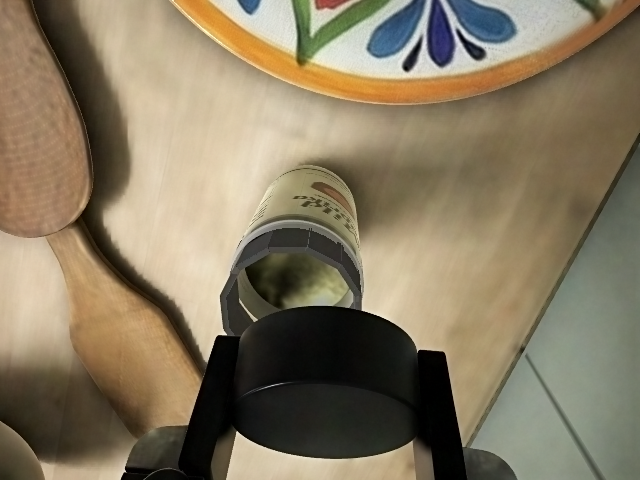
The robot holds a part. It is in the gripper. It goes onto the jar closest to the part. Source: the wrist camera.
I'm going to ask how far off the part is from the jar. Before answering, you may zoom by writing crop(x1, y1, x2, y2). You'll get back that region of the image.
crop(100, 100, 480, 480)
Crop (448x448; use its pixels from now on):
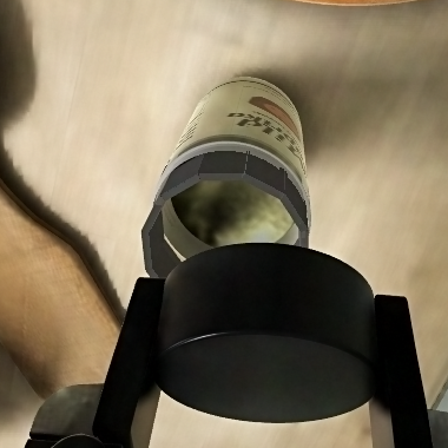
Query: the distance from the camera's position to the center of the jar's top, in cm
15.2 cm
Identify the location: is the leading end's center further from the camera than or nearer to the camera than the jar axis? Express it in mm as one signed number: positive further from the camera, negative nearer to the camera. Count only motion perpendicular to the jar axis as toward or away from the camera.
3.8
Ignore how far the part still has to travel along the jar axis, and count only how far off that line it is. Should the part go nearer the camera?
Yes
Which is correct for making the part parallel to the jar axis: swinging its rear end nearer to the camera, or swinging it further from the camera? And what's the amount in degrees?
nearer, 27°
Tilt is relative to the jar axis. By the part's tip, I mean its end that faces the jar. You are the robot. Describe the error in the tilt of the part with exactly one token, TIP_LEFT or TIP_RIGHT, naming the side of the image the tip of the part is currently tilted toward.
TIP_LEFT
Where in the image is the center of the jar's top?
(225, 250)
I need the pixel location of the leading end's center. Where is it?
(268, 301)
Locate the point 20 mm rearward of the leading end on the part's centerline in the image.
(265, 385)
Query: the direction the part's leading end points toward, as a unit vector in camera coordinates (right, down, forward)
[0.04, -0.74, 0.67]
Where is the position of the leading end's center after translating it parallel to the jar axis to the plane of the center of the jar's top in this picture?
(269, 268)
